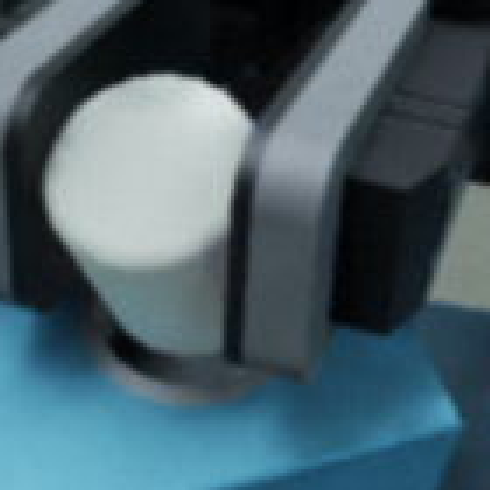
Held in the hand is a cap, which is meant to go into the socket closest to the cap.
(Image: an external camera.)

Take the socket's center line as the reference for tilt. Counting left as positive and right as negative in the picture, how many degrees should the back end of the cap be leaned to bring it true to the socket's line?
-13°
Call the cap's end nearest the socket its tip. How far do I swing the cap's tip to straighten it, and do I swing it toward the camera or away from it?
17°, toward the camera
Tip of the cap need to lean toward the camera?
Yes
